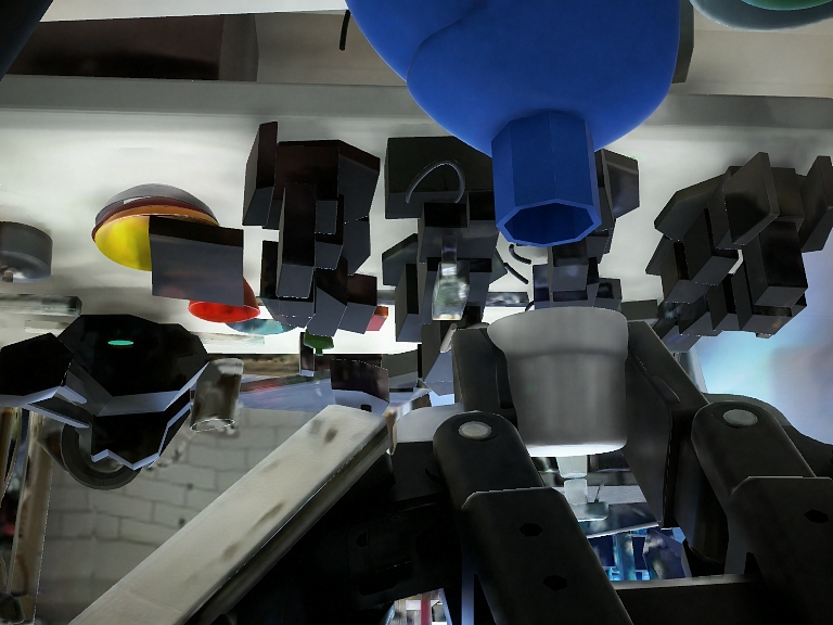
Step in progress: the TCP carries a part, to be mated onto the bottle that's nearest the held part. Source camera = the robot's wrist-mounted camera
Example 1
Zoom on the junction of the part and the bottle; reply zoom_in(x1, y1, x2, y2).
zoom_in(350, 160, 790, 600)
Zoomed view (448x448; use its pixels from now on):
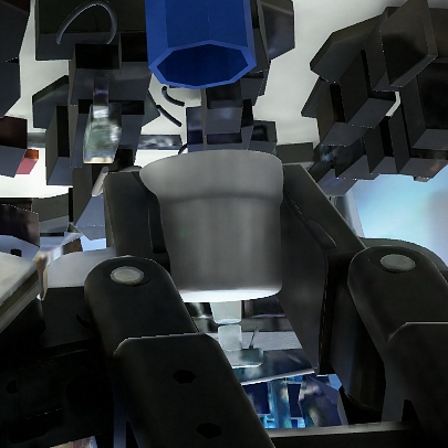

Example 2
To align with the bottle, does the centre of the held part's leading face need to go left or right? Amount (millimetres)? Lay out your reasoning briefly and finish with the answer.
Leading end at (209, 167), bottle at (202, 65)
Gap along the axis ≈ 20.6 mm
Pushed straight on, it lands at (201, 65)
Its miss has a component of 0.8 px left
Scale that way ≈ 5.38 px/mm
Offset = 0.8 / 5.38 = 0.1 mm
So: right, 0.1 mm

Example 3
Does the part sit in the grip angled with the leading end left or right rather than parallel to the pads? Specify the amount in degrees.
right, 1°

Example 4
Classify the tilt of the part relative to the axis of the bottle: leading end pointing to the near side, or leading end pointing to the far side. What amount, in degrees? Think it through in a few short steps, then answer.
If it were straight, the part would be seen about 69° from end-on
It's seen about 76° from end-on
Its rear end leans 76 - 69 = 7° to the far side, so its leading end points to the near side
So: near side, 7°
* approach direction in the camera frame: [-0.02, -0.93, 0.37]
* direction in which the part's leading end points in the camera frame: [-0.04, -0.96, 0.26]
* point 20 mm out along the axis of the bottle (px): (210, 164)
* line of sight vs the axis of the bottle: 63°
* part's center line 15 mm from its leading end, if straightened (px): (216, 248)
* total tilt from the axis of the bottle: 7°
